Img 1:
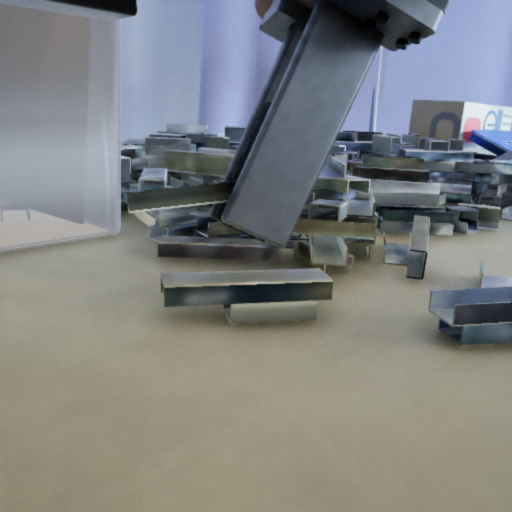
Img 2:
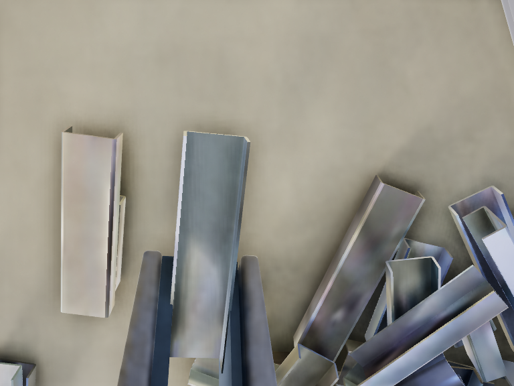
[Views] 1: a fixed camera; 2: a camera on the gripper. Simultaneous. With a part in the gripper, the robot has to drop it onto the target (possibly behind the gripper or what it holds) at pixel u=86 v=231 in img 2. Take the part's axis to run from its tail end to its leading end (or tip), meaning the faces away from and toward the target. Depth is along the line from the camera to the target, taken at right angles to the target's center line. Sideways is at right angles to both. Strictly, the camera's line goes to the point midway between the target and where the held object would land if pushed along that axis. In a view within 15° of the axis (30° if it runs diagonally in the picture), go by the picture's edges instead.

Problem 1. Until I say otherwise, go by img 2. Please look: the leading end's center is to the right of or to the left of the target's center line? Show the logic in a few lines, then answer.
Leading end at (204, 251), target at (86, 231)
Gap along the axis ≈ 16.2 mm
Pushed straight on, it lands at (210, 220)
Its miss has a component of 107.5 px right
Scale that way ≈ 4.17 px/mm
Offset = 107.5 / 4.17 = 25.8 mm
=> Right

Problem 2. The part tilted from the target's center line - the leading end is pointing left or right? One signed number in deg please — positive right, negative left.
-5

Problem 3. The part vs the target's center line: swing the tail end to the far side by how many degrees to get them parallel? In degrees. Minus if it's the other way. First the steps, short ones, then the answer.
Leading end at (204, 251)
10 mm back along its center line: (206, 271)
If it were straight, that would be at (199, 275)
The difference has a component of 6.6 px to the near side
At about 4.58 px/mm, that's 6.6 / 4.58 = 1.4 mm
Its tail end leans asin(1.4 / 10) = 8° that way, so its leading end points to the far side
=> 8

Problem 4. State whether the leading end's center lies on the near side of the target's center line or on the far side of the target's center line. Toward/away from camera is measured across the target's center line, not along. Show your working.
Img 2: leading end at (204, 251), target at (86, 231)
Img 1: leading end at (206, 203), target at (246, 275)
Let g be the gap along the axis, d the offset away from img 2's camera, and s the offset to the right in img 2
s ≈ 25.8 mm
In img 2 it looks -9.8 mm out along the axis: 0.52 g + 0.84 d - 0.16 s = -9.8
In img 1 it looks 23.3 mm out along the axis: 0.96 g - 0.03 d + 0.29 s = 23.3
Solving: g = 16.0 mm, d = -16.6 mm
=> Near side

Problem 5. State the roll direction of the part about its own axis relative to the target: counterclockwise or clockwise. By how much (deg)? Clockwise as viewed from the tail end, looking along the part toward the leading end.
1 deg counterclockwise
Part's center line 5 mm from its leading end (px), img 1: (205, 188)
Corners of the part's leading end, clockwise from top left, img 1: (128, 211), (275, 194), (285, 195), (129, 213)
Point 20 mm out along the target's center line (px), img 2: (55, 273)
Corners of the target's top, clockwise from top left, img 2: (59, 130), (117, 138), (109, 318), (59, 312)
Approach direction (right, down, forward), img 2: [0.00, -0.36, 0.93]
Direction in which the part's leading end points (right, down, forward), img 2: [-0.14, -0.27, 0.95]
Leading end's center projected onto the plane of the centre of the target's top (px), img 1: (206, 250)
